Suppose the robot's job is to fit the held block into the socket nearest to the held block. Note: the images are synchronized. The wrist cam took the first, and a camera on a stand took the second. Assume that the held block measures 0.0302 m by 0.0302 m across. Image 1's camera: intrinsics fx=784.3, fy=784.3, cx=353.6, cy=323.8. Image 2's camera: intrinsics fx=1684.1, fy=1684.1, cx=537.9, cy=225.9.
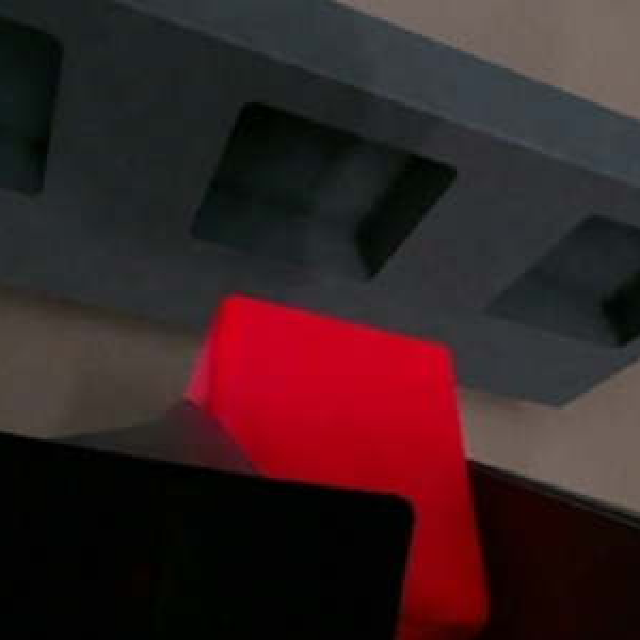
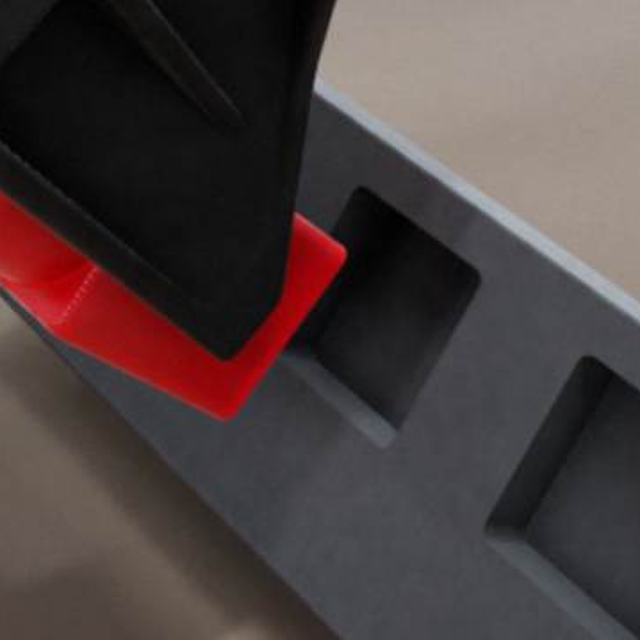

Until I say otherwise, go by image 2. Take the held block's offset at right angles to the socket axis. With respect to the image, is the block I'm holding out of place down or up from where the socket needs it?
down
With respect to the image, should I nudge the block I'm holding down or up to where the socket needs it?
up
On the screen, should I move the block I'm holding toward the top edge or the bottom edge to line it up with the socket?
top
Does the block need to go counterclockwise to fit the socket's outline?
No
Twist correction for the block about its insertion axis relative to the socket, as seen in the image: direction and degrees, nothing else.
clockwise 2°
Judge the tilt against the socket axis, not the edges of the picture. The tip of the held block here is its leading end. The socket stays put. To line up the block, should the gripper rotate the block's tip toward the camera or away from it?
Rotate the tip 2° toward the camera.
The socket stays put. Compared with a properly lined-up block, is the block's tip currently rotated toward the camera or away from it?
The tip is rotated 2° away from the camera.
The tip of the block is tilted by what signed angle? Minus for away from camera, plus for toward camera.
-2°
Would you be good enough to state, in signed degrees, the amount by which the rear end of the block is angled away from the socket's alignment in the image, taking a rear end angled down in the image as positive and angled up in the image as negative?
-13°
